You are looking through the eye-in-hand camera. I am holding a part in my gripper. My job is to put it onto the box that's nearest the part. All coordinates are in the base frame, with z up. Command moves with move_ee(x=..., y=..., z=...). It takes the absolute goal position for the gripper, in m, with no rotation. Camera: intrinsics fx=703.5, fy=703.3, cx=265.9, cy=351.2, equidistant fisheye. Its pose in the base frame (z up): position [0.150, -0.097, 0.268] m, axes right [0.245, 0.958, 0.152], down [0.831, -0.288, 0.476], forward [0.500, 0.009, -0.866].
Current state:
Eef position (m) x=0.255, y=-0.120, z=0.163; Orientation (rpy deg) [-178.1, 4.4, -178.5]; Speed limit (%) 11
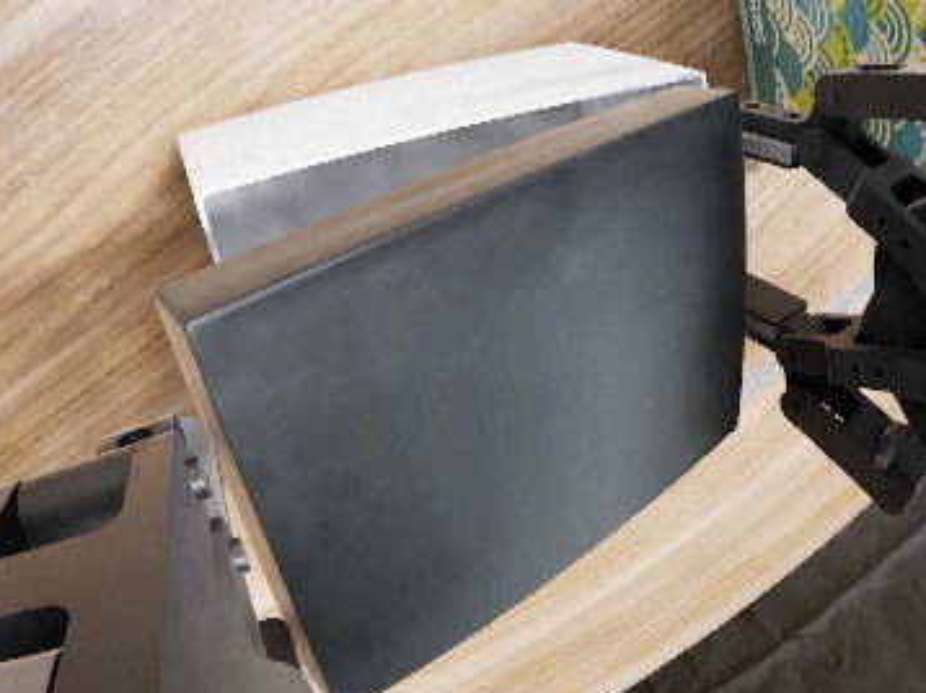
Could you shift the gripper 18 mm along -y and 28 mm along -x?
move_ee(x=0.227, y=-0.138, z=0.163)

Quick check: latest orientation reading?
[-178.1, 4.4, -178.5]

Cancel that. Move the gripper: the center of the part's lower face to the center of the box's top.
move_ee(x=0.252, y=-0.108, z=0.133)
